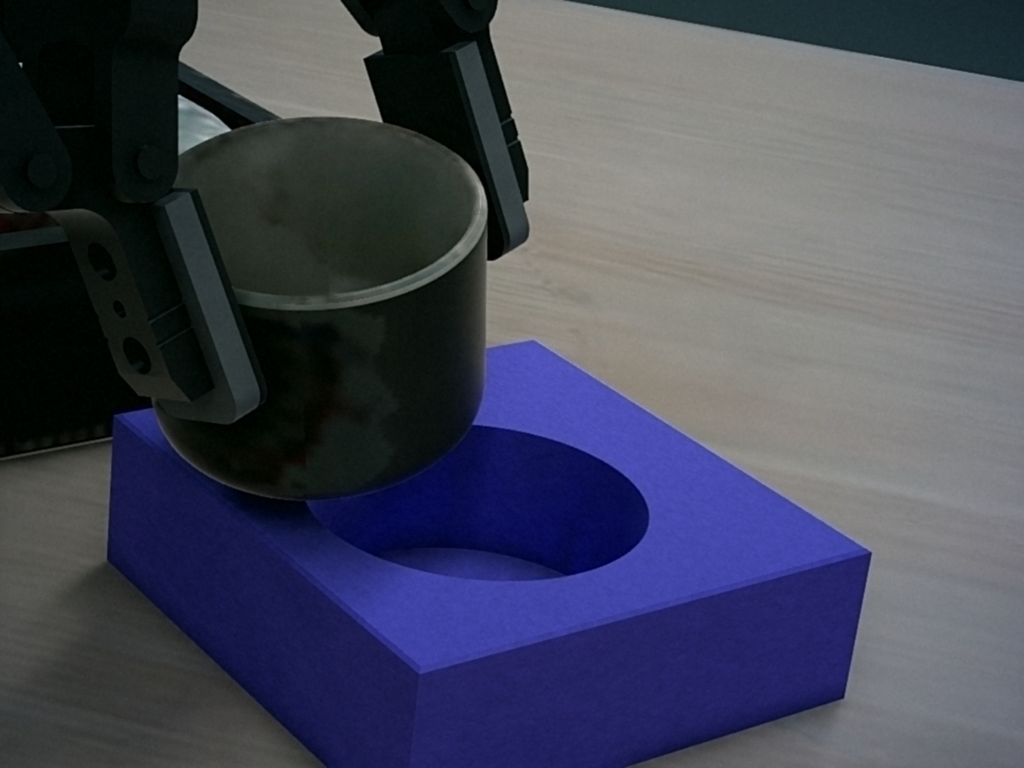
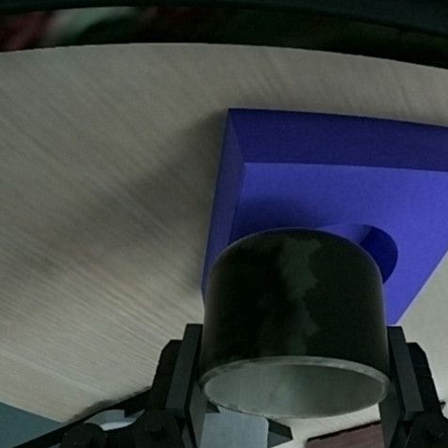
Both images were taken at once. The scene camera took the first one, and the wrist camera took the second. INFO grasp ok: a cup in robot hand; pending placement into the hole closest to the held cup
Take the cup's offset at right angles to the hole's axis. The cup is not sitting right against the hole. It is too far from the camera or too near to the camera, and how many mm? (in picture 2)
Too near to the camera, by 27.2 mm.

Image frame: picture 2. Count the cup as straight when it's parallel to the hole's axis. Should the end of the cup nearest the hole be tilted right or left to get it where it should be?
left

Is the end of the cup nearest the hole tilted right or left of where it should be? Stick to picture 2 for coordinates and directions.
right

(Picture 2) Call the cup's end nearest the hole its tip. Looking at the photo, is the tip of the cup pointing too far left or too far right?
It's pointing too far right.

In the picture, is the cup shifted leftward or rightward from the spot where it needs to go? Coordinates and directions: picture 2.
It's shifted leftward.
